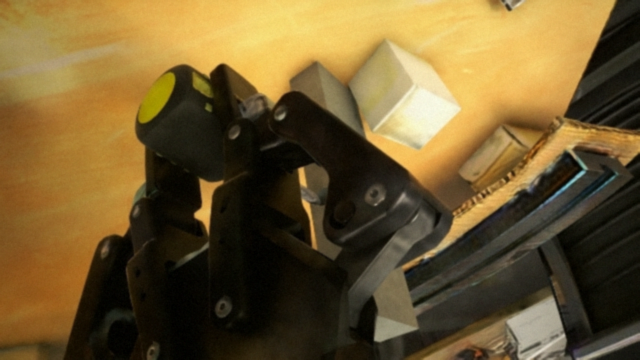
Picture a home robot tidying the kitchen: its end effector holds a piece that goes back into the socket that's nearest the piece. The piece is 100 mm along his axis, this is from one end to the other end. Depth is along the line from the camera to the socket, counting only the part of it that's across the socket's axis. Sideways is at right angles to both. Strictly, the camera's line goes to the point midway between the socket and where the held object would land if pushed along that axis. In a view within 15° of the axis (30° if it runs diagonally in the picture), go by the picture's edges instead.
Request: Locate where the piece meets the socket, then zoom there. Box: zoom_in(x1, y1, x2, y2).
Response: zoom_in(270, 150, 370, 250)
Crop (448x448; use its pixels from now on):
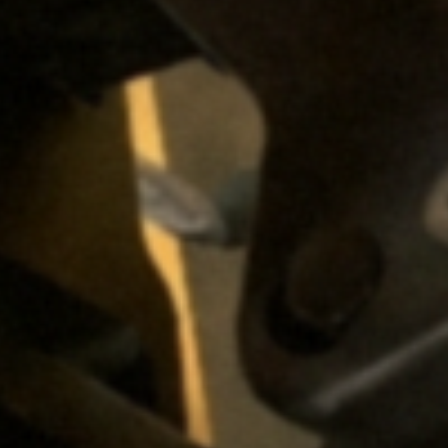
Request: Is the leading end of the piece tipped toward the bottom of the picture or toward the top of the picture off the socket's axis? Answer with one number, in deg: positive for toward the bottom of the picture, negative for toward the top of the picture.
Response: 3
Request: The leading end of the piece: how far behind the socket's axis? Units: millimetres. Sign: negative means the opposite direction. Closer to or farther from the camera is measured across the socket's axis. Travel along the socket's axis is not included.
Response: -3
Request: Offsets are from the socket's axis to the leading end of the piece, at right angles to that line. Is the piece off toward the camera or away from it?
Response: toward
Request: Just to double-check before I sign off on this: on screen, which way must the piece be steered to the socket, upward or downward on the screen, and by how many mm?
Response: Upward, 4 mm
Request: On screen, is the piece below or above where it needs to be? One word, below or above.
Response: below
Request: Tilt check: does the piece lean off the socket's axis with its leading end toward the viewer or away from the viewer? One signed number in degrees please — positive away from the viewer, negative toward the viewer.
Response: -3
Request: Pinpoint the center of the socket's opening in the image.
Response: (239, 208)
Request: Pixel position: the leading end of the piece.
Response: (223, 237)
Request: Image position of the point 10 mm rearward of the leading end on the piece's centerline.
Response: (167, 202)
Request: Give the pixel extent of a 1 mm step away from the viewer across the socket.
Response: 6.3
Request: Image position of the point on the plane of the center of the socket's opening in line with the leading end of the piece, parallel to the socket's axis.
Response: (236, 245)
